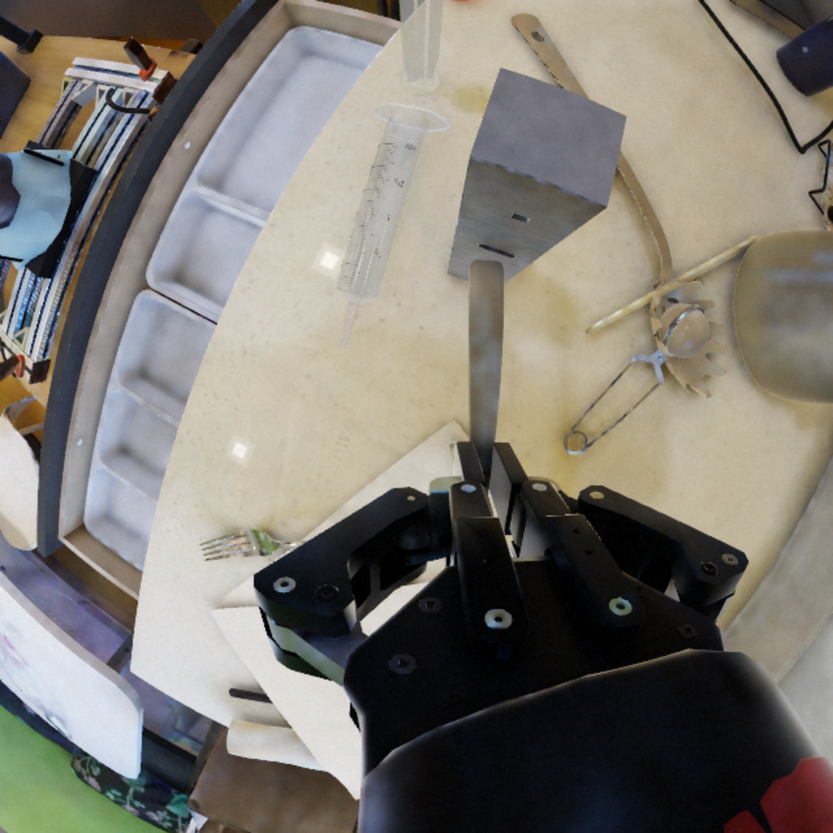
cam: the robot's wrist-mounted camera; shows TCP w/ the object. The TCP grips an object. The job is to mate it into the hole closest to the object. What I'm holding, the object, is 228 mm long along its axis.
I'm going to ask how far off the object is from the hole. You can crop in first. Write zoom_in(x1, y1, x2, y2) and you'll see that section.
zoom_in(400, 200, 570, 370)
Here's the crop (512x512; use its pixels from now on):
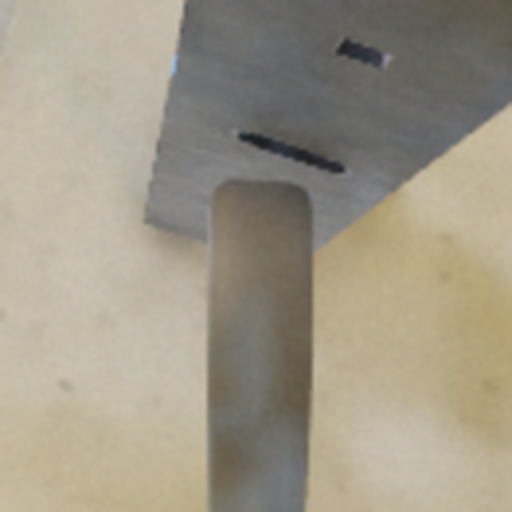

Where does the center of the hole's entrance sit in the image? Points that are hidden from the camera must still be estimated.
(292, 152)

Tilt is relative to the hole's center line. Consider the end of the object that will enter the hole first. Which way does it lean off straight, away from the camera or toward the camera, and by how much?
Away from the camera, 5°

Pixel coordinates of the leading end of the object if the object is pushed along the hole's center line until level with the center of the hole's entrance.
(276, 133)

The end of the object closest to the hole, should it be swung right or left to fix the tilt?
It should be swung right.

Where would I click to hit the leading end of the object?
(261, 181)

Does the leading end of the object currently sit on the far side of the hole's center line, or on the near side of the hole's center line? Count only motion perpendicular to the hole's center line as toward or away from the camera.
Near side

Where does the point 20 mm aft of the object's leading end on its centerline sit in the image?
(259, 319)

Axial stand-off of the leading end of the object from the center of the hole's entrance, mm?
7.4 mm
